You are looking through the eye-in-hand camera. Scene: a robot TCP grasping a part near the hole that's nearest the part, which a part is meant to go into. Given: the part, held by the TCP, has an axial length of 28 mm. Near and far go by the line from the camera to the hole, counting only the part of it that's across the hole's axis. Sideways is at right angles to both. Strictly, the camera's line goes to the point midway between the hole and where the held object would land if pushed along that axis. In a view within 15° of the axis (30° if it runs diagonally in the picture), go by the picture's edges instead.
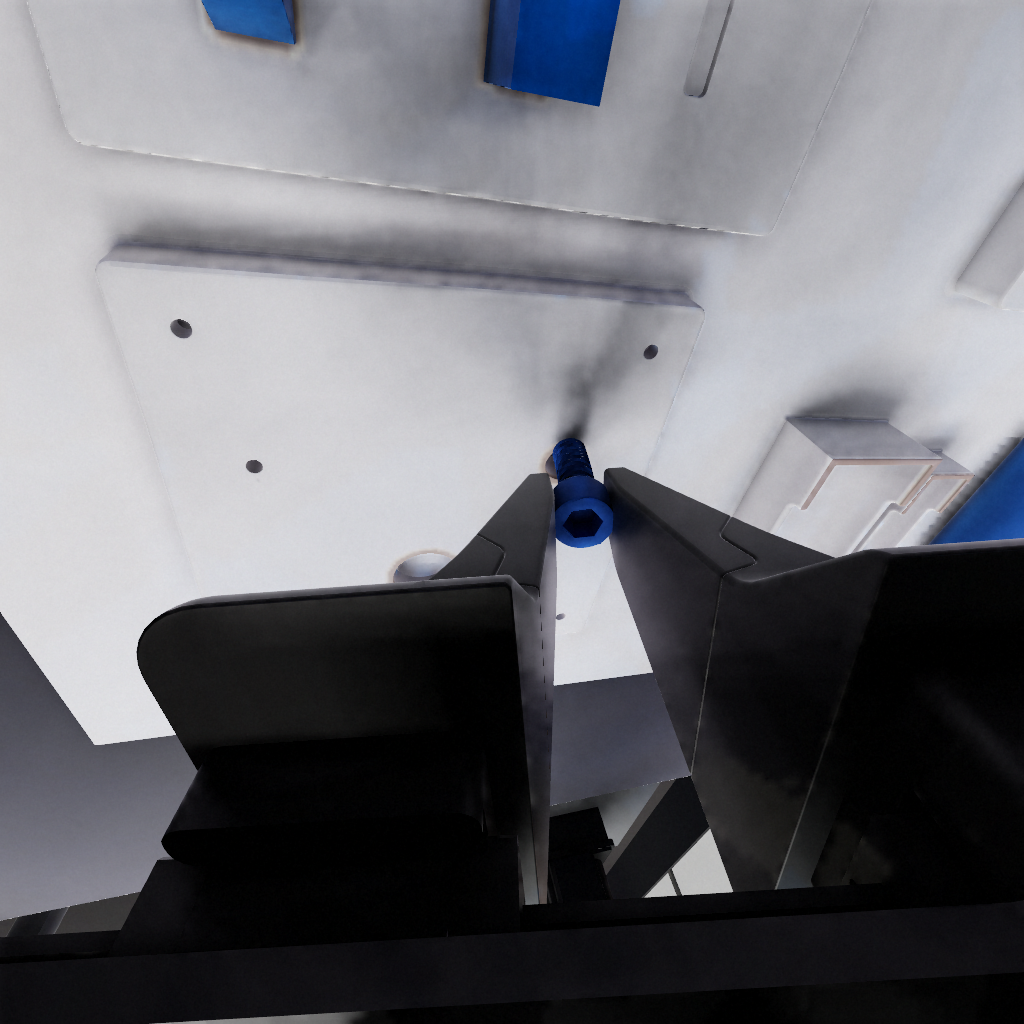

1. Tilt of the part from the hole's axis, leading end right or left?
right
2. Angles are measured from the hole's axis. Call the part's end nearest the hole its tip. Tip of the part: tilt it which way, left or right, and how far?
9° to the left
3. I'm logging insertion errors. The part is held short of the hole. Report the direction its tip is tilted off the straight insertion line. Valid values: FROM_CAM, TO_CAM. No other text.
FROM_CAM
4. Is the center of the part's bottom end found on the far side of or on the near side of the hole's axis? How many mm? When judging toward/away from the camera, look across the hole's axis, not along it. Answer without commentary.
4 mm to the near side
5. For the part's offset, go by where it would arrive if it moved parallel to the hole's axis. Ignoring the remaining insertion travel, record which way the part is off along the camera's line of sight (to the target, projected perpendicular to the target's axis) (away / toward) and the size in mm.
Toward, 4 mm
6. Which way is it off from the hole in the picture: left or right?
Right
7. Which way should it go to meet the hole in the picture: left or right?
Left
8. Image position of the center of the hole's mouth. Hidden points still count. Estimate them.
[562, 464]
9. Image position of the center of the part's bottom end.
[569, 451]
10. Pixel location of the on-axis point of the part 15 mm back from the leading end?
[576, 486]
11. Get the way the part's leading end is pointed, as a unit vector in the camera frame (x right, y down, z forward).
[-0.01, -0.59, 0.81]
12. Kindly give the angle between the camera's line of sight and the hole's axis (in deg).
41
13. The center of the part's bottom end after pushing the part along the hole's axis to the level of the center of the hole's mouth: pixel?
[566, 446]
